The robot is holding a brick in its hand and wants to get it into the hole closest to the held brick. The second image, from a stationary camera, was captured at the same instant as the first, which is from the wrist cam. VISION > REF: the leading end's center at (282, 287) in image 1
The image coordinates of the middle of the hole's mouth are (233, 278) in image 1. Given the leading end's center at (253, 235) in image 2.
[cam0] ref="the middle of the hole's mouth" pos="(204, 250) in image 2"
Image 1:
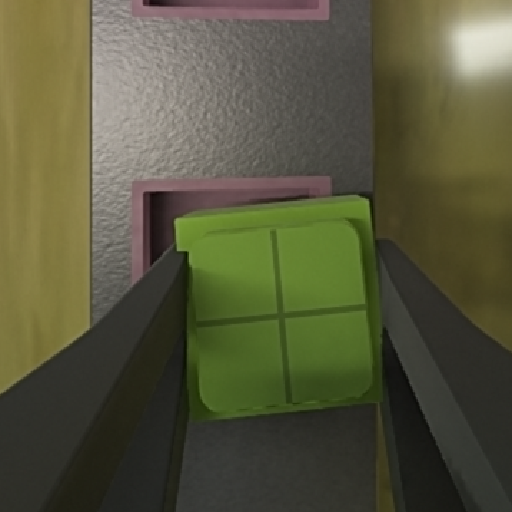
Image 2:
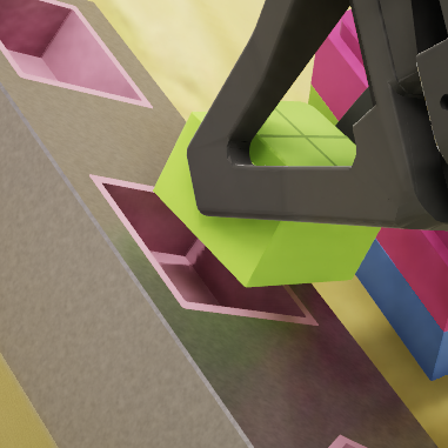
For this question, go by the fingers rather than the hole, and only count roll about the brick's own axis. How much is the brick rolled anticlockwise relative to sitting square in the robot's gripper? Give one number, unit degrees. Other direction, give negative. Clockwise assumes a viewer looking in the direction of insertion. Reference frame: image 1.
5.1
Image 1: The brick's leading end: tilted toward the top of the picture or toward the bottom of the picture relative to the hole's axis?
Down
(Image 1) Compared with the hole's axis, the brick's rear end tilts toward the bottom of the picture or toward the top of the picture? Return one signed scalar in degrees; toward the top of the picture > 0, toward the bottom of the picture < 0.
3.8
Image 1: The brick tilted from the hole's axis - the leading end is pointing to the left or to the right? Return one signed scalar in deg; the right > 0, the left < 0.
7.1
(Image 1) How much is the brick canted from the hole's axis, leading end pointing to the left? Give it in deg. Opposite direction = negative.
-7.1
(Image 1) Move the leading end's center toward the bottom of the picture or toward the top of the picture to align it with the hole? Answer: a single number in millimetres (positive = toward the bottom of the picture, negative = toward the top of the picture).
-0.5
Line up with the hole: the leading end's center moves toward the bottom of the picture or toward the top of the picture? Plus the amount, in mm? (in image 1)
Up, 0.5 mm
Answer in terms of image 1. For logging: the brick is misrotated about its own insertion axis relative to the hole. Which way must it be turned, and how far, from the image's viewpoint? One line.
clockwise 4.8 degrees
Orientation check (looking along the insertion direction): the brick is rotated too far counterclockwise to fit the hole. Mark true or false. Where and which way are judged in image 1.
True
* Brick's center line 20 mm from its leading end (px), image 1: (281, 310)
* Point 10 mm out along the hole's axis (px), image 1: (235, 291)
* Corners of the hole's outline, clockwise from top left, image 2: (101, 182), (221, 205), (307, 317), (185, 301)
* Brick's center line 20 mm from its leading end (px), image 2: (295, 154)
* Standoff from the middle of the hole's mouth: 6.0 mm
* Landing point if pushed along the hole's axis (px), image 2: (236, 257)
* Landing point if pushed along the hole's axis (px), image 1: (279, 279)
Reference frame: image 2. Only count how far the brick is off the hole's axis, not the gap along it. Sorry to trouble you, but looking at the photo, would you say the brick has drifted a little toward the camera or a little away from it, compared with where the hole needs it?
away
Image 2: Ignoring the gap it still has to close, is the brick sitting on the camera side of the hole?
No
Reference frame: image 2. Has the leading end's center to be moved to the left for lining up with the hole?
Yes
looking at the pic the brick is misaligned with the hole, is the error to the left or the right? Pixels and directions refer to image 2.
to the right
